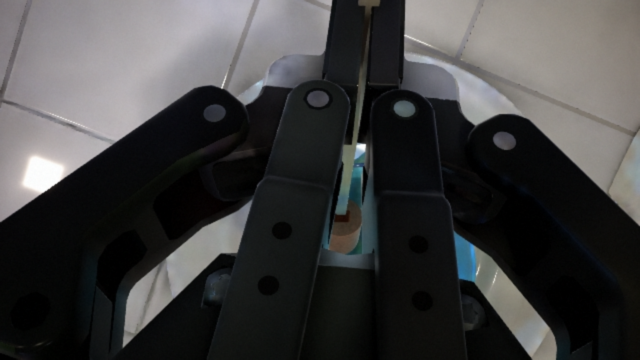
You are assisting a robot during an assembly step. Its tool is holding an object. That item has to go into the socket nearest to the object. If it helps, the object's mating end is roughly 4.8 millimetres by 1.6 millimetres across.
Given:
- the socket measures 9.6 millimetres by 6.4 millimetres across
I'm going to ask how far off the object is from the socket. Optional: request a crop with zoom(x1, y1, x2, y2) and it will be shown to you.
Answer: zoom(280, 150, 380, 250)
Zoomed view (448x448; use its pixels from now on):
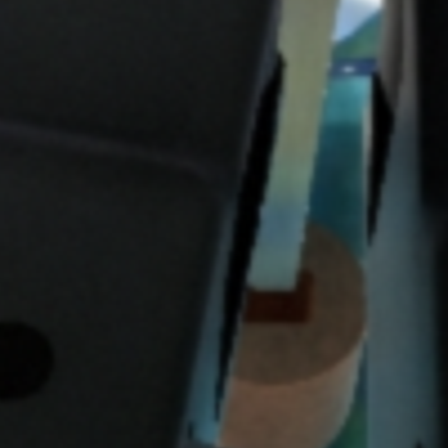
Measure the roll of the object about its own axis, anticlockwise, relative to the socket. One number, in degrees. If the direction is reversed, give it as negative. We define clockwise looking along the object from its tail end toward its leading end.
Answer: -3
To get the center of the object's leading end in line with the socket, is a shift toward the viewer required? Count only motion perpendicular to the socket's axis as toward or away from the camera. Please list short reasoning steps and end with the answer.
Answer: Leading end at (272, 284), socket at (270, 296)
Gap along the axis ≈ 6.1 mm
Pushed straight in, it lands at (268, 312)
Its miss has a component of 16.0 px toward the viewer
Scale that way ≈ 8.36 px/mm
Offset = 16.0 / 8.36 = 1.9 mm
Answer: No
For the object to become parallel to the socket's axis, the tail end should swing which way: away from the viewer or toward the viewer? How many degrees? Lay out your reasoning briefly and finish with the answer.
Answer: If it were straight, the object would be seen about 29° from end-on
It's seen about 20° from end-on
Its tail end leans 29 - 20 = 9° toward the viewer, so its leading end points away from the viewer
Answer: 9° away
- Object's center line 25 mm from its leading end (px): (284, 196)
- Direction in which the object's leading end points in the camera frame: [-0.01, 0.39, 0.92]
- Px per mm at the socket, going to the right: 9.4
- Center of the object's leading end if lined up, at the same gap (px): (274, 268)
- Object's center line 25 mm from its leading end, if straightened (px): (288, 159)
